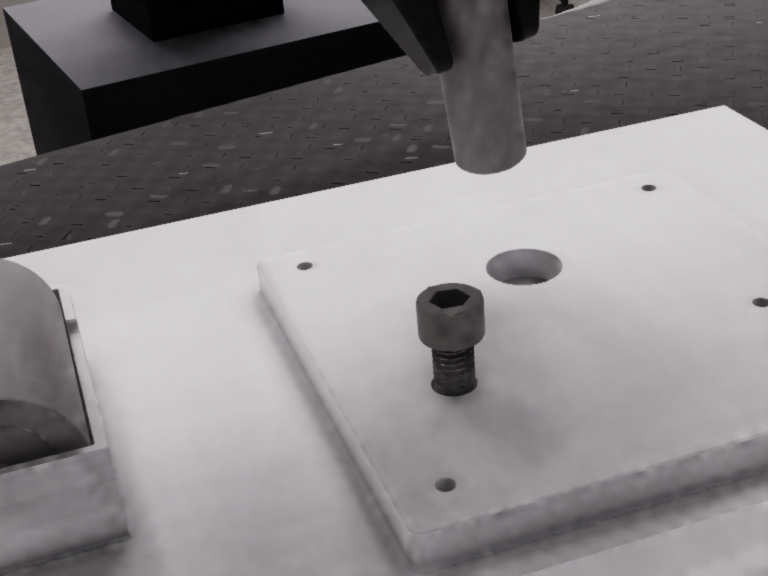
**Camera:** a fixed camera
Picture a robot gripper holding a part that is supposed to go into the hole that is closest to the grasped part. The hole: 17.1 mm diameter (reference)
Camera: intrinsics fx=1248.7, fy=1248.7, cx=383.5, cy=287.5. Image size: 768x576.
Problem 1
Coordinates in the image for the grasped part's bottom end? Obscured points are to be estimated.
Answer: (490,155)

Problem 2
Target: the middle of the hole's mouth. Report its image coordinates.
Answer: (524,266)

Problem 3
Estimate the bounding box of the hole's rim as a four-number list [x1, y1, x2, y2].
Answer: [486, 248, 562, 284]

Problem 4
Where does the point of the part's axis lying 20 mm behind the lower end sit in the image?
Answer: (478,76)

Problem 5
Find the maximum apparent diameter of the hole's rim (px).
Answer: 76

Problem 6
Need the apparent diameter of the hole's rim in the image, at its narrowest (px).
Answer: 36

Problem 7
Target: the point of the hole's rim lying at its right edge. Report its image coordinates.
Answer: (562,264)

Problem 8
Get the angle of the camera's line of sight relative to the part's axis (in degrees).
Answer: 57.7

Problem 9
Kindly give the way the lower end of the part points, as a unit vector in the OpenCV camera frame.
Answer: [0.18, 0.77, 0.61]

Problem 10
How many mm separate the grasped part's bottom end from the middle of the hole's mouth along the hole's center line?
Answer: 25.3 mm

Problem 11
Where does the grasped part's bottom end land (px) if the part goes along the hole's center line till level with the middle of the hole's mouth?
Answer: (494,256)

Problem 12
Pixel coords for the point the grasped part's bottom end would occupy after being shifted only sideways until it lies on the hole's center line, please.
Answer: (521,163)

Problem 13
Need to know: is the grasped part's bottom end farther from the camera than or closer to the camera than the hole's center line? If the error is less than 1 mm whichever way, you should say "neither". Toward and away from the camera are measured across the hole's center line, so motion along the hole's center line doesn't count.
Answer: farther

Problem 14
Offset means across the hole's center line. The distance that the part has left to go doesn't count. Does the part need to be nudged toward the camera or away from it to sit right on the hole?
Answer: Toward it

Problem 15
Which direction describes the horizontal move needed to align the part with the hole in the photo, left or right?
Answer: Right

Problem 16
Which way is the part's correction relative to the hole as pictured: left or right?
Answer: Right

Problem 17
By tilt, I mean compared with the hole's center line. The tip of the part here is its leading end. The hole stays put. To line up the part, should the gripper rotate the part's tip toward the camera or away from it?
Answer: Rotate the tip 9.4° toward the camera.

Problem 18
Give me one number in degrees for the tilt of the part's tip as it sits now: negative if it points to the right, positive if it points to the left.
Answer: -5.2°

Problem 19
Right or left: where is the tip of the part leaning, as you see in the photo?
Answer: right
